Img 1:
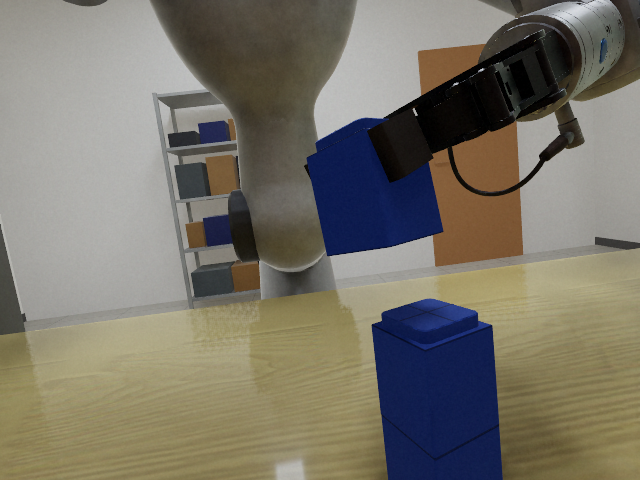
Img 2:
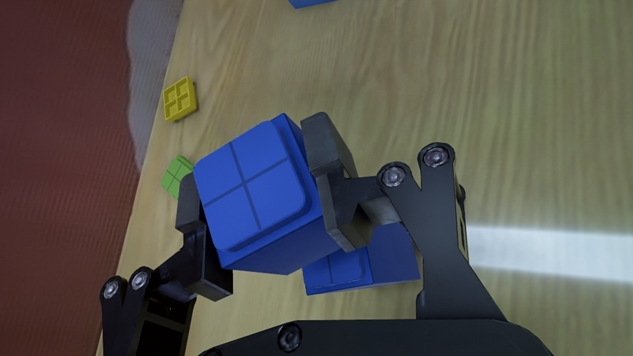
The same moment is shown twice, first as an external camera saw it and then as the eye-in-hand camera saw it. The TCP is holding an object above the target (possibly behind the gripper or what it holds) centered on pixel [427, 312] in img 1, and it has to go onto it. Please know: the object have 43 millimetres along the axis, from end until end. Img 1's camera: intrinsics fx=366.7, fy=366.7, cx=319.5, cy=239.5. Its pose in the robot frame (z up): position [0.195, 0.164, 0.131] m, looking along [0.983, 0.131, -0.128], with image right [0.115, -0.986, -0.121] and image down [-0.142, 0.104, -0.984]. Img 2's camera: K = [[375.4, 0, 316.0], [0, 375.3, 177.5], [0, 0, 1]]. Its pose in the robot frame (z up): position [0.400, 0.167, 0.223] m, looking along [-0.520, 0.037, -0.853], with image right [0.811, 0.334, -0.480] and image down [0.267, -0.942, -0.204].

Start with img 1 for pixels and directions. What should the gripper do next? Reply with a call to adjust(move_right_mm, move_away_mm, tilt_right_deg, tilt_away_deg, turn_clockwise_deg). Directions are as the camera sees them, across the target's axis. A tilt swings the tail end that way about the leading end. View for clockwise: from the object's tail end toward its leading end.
adjust(13.3, -0.4, 7, -6, 15)

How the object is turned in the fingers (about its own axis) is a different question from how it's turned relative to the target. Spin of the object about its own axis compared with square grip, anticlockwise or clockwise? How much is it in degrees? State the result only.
Anticlockwise, 6.0°
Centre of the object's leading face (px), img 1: (384, 244)
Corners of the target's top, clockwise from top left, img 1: (377, 312), (429, 296), (482, 311), (424, 332)
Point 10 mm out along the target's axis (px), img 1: (425, 286)
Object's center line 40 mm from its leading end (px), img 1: (362, 139)
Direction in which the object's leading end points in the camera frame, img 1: [0.21, 0.98, 0.01]
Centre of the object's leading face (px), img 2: (308, 215)
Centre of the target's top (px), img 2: (327, 251)
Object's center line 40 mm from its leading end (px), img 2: (250, 186)
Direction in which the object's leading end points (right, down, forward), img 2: [0.35, 0.27, 0.89]
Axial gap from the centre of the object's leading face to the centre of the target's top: 26.9 mm
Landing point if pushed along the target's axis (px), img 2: (340, 222)
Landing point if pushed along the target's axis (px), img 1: (391, 313)

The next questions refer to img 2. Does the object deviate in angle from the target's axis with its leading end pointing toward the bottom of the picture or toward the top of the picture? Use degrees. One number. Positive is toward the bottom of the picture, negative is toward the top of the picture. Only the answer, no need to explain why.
4.6

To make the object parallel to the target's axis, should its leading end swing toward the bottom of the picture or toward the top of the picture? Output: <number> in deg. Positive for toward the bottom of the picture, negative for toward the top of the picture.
-4.6

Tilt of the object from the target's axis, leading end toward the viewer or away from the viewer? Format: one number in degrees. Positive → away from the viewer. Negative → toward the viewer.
7.3
